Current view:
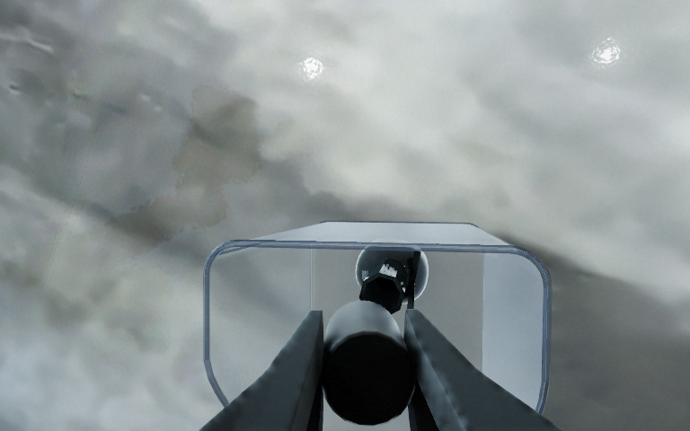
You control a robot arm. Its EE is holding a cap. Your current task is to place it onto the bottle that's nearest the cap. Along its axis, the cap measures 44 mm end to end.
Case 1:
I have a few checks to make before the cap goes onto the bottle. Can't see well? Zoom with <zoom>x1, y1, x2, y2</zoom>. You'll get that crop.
<zoom>260, 200, 480, 420</zoom>
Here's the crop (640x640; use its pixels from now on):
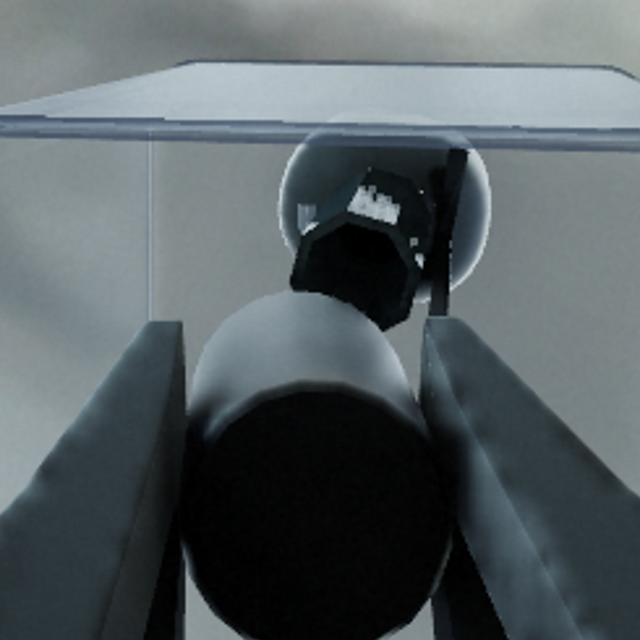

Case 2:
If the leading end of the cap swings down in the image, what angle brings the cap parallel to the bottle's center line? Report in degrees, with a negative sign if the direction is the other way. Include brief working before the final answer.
Leading end at (298, 395)
30 mm back along its center line: (308, 470)
If it were straight, that would be at (248, 506)
The difference has a component of 36.8 px up in the image
At about 12.96 px/mm, that's 36.8 / 12.96 = 2.8 mm
Its back end leans asin(2.8 / 30) = 5° that way, so its leading end points down in the image
So: -5

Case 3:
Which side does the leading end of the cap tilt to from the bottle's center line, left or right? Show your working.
Leading end at (298, 395)
30 mm back along its center line: (308, 470)
If it were straight, that would be at (248, 506)
The difference has a component of 60.1 px right
At about 12.99 px/mm, that's 60.1 / 12.99 = 4.6 mm
Its back end leans asin(4.6 / 30) = 9° that way, so its leading end points left
So: left

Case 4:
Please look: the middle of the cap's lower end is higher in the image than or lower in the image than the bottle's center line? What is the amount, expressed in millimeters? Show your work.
Leading end at (298, 395), bottle at (354, 276)
Gap along the axis ≈ 32.2 mm
Pushed straight on, it lands at (332, 320)
Its miss has a component of 45.1 px down in the image
Scale that way ≈ 8.26 px/mm
Offset = 45.1 / 8.26 = 5.5 mm
So: lower, 5.5 mm

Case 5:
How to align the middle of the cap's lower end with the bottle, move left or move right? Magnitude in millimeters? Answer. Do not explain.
right, 2.7 mm

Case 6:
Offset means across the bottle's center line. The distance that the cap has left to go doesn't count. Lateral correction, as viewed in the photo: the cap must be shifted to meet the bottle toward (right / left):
Right
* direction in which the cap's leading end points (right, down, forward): [0.01, 0.06, 1.00]
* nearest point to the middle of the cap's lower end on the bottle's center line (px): (325, 341)
